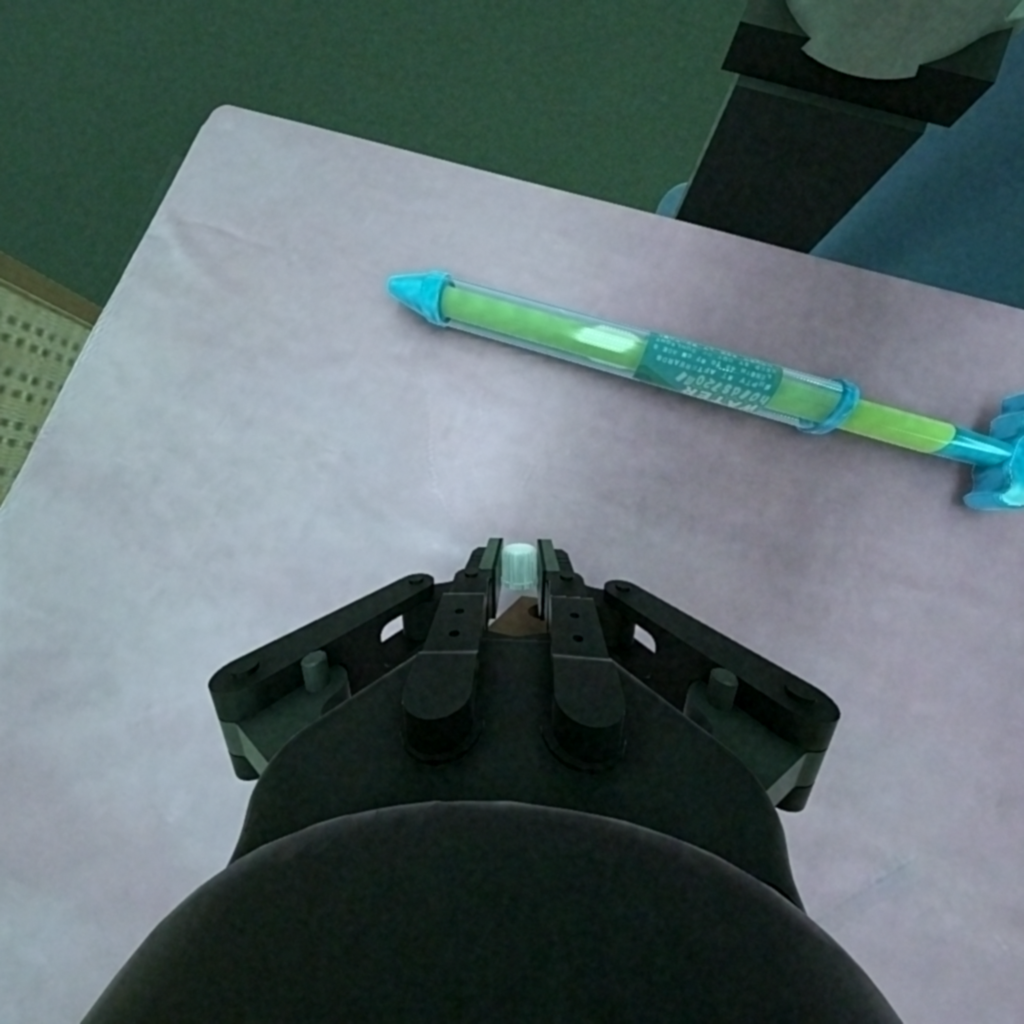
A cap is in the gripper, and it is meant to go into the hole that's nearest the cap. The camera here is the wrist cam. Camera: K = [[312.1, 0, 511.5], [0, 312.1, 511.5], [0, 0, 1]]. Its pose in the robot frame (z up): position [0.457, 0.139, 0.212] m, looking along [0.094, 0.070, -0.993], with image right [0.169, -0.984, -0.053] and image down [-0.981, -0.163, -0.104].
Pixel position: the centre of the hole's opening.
(546, 610)
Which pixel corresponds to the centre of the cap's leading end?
(519, 582)
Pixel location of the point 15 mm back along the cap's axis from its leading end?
(519, 551)
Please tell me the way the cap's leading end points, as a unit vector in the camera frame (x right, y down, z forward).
[0.02, 0.98, 0.18]
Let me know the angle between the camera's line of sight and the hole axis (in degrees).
66°
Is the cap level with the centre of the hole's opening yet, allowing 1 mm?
no
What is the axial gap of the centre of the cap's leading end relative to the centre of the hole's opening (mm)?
15.8 mm
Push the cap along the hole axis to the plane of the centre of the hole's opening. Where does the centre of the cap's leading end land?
(521, 614)
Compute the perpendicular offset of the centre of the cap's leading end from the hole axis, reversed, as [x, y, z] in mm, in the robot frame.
[3.2, -11.9, -3.1]
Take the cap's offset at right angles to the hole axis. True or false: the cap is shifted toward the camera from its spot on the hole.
True
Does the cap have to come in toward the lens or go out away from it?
out
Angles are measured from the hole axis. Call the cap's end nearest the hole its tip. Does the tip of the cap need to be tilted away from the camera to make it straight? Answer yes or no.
no
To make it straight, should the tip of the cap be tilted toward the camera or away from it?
The tip should be tilted 4° toward the camera.
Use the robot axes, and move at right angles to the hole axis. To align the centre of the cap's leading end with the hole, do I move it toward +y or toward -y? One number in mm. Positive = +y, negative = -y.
-11.9
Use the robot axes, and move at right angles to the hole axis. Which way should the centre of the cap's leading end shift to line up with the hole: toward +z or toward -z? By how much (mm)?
-z, 3.1 mm
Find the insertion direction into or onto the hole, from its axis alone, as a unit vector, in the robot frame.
[-0.96, -0.20, -0.22]
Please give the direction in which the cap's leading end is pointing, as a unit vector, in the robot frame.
[-0.94, -0.17, -0.29]
